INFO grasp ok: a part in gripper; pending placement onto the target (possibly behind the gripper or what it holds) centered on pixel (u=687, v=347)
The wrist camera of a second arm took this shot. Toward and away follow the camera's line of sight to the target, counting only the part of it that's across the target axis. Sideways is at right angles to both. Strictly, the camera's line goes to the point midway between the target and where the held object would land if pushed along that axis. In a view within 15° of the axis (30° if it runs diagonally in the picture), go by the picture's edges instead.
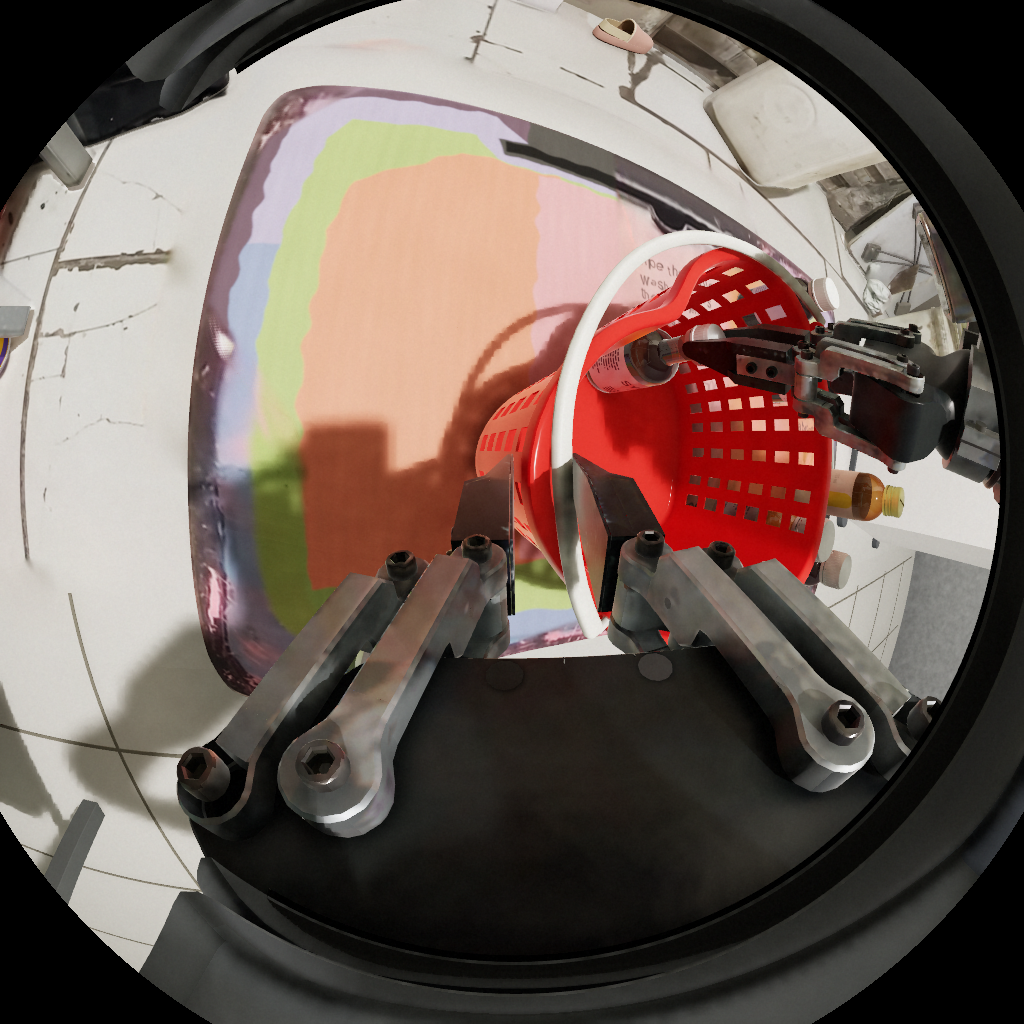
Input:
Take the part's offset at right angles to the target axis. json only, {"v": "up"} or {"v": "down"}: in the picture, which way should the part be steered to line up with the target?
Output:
{"v": "up"}
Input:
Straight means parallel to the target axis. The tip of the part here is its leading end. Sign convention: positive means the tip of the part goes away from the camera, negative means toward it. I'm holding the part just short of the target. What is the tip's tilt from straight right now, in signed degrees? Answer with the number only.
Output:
-8
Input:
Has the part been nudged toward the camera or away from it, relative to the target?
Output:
Away from it
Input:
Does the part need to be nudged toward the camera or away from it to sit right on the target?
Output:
Toward it
